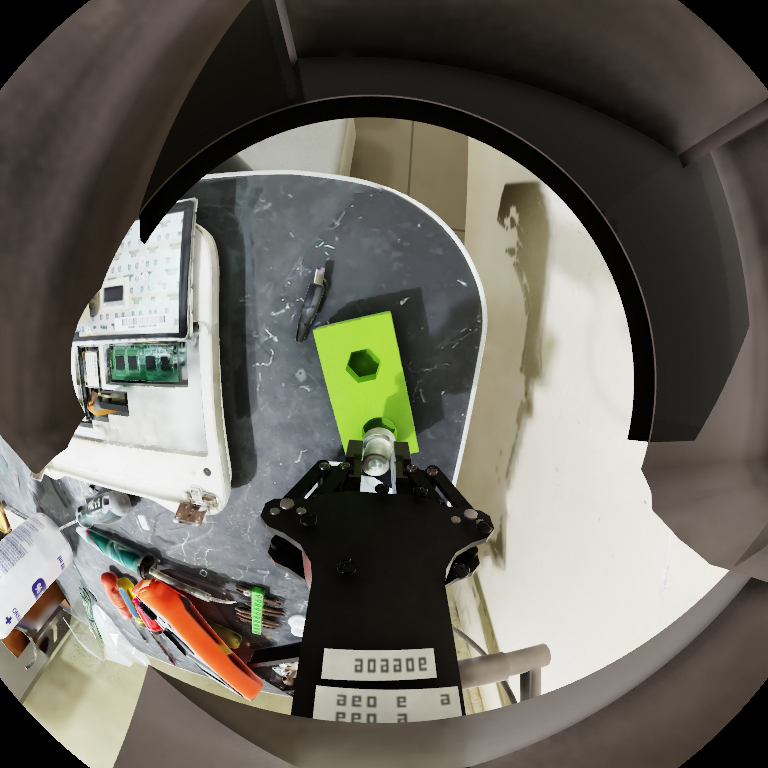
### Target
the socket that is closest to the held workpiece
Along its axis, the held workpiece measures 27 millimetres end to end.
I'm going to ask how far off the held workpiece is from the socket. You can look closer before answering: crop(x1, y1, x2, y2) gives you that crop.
crop(330, 390, 430, 490)
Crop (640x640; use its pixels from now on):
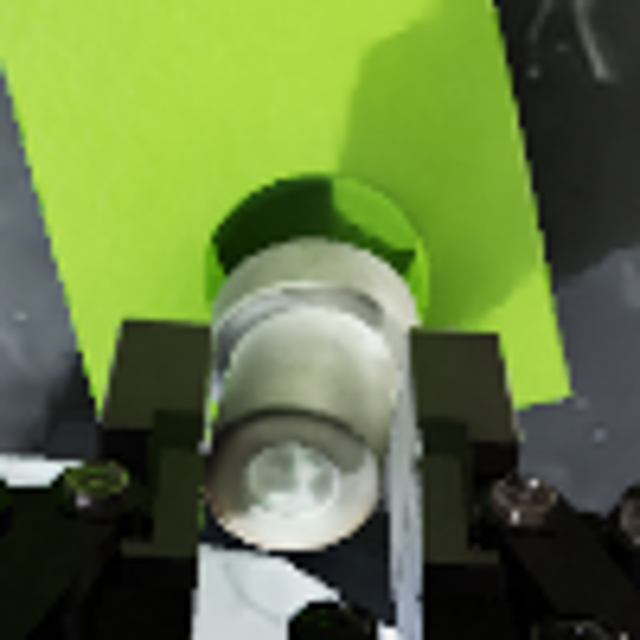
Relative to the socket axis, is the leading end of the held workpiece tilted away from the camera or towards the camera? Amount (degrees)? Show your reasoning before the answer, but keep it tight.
If it were straight, the held workpiece would be seen about 24° from end-on
It's seen about 34° from end-on
Its rear end leans 34 - 24 = 10° away from the camera, so its leading end points towards the camera
=> Towards, 10°
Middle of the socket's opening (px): [316, 283]
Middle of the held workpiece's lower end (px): [315, 326]
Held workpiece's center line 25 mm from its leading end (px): [315, 488]
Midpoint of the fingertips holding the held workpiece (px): [304, 383]
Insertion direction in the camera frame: [-0.02, -0.25, 0.97]
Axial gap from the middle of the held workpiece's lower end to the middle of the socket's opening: 6.9 mm
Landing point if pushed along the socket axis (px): [314, 298]
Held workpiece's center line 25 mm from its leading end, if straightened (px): [317, 445]
